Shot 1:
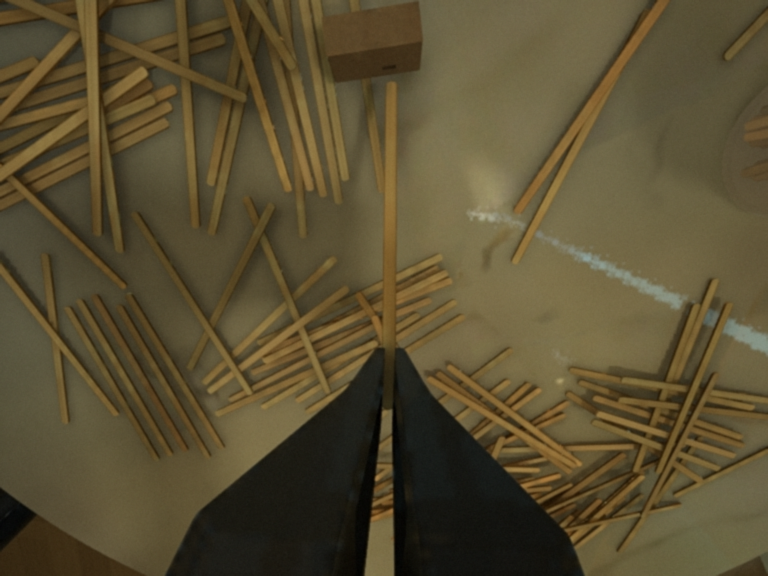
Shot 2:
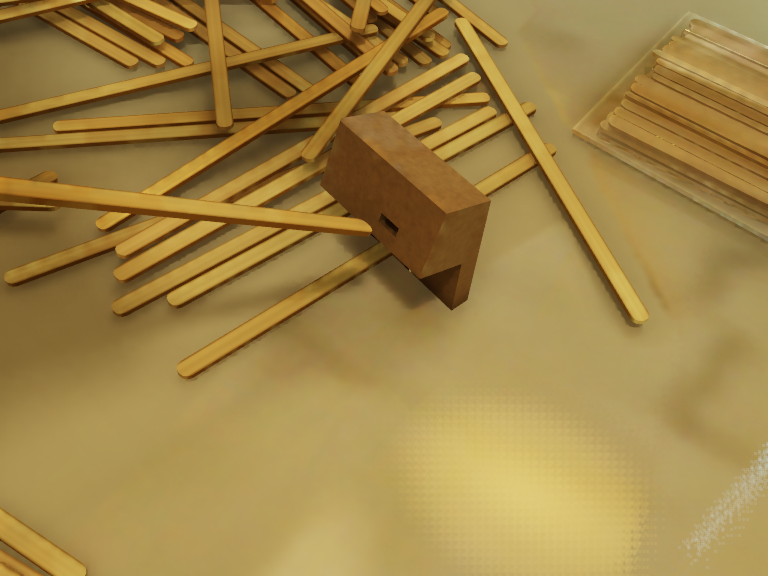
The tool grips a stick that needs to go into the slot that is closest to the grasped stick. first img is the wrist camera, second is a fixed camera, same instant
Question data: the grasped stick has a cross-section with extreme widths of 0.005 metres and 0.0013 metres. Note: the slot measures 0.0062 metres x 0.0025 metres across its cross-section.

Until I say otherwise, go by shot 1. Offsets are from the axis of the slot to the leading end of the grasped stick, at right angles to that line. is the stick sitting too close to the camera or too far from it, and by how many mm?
too close to the camera, 1.1 mm
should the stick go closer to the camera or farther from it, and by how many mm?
farther from the camera, 1.1 mm
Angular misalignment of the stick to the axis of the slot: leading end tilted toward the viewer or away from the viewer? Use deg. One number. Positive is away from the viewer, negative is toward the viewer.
16
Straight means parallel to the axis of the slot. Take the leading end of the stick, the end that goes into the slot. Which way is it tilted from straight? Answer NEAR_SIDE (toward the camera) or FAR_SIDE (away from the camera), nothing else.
FAR_SIDE
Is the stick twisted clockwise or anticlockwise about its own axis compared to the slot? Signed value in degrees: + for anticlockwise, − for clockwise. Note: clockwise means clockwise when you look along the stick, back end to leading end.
-2
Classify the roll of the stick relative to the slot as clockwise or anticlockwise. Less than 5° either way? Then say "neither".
neither
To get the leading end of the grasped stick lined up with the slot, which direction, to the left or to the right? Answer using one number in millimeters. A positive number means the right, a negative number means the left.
-0.2
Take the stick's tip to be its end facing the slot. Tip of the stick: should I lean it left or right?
Left.
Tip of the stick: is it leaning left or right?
Right.
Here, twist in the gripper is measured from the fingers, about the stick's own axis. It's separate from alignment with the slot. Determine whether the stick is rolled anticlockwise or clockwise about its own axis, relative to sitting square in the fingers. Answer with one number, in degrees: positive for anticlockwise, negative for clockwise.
1
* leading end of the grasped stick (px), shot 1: (391, 82)
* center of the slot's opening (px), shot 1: (389, 67)
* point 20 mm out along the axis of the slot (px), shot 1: (394, 114)
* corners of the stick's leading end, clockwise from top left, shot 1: (386, 81), (396, 81), (396, 84), (386, 84)
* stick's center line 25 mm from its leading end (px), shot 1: (391, 134)
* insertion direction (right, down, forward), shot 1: [-0.12, -0.99, -0.05]
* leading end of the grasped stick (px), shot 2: (368, 228)
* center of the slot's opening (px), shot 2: (388, 224)
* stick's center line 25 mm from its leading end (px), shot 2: (285, 219)
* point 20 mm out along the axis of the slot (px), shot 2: (324, 243)
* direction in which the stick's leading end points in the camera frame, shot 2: [0.67, 0.02, 0.74]
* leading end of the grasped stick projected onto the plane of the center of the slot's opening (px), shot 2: (390, 221)
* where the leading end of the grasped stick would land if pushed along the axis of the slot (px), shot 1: (389, 65)
